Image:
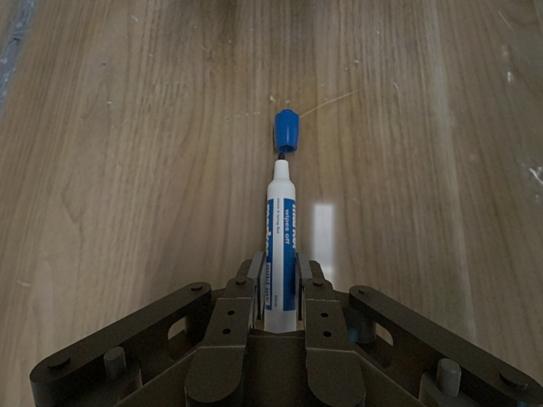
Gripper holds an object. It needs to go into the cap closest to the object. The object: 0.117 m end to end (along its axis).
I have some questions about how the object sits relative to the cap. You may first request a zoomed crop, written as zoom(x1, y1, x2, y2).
zoom(220, 90, 320, 190)
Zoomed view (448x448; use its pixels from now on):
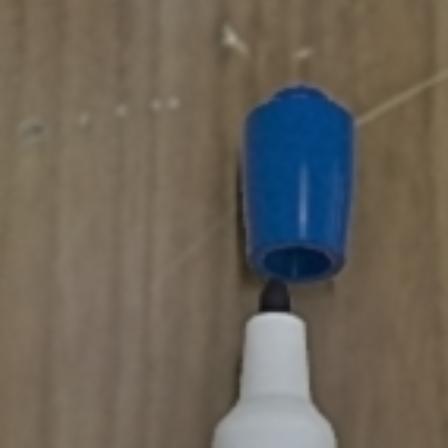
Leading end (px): [272, 273]
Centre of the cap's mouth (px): [296, 263]
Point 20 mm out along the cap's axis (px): [294, 385]
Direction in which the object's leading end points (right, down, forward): [0.02, -0.97, 0.25]
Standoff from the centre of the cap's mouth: 2.9 mm
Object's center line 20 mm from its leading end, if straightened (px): [269, 397]
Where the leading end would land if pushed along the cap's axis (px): [272, 255]

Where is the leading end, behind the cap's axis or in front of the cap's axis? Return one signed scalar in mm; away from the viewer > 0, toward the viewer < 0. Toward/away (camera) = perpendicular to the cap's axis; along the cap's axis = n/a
-2.7

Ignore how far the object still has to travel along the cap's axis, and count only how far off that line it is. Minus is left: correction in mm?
3.8 mm

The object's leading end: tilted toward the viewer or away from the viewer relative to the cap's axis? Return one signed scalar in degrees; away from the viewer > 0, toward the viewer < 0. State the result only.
+1
